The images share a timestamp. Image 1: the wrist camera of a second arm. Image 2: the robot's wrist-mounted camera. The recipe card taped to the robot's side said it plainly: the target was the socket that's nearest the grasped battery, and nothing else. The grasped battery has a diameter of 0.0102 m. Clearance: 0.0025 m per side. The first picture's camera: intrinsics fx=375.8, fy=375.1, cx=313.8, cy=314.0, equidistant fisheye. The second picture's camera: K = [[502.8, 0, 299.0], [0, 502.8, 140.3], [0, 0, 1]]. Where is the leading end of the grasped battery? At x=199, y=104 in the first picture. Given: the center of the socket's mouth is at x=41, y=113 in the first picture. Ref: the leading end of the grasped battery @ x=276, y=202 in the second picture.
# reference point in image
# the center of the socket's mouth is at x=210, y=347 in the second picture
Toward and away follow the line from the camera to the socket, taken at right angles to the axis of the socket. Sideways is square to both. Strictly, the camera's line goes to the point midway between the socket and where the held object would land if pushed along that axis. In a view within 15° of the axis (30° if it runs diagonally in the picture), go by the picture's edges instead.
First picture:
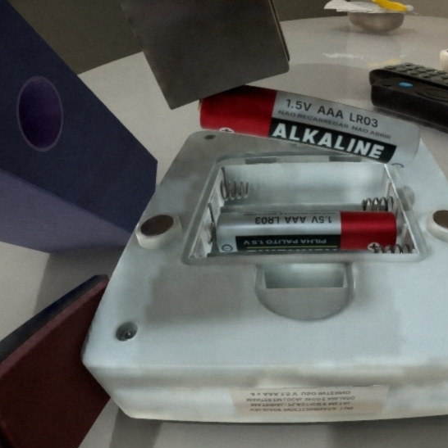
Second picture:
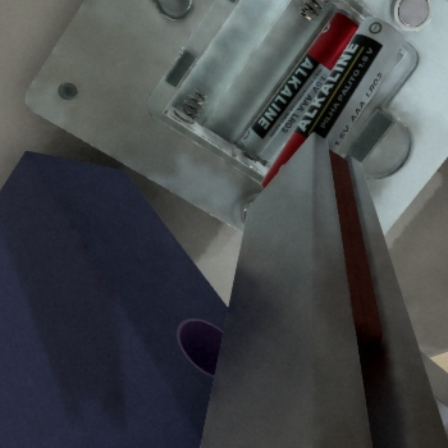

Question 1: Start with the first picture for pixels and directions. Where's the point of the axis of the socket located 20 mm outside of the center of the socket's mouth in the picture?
x=123, y=91

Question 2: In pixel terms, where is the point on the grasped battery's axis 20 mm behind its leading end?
x=298, y=119

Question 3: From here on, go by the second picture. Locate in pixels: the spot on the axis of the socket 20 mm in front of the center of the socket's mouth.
x=264, y=276

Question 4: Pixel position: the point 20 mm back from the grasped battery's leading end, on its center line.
x=326, y=122

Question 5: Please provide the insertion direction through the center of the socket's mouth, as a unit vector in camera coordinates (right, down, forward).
[-0.59, 0.80, 0.15]

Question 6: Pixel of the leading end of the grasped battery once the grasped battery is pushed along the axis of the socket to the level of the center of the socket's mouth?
x=190, y=318

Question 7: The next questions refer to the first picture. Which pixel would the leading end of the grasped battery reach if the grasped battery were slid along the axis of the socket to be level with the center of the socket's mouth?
x=62, y=130

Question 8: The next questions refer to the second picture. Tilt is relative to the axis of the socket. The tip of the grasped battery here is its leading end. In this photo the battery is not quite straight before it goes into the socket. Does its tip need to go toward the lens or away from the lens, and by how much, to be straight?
Away from the lens, 13°

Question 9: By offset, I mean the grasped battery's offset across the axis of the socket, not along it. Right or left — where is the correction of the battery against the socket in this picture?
Right

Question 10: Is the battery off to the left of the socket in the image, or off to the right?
It's off to the left.

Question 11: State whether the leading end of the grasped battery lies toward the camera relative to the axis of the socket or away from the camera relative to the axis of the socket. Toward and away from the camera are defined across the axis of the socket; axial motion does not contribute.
away
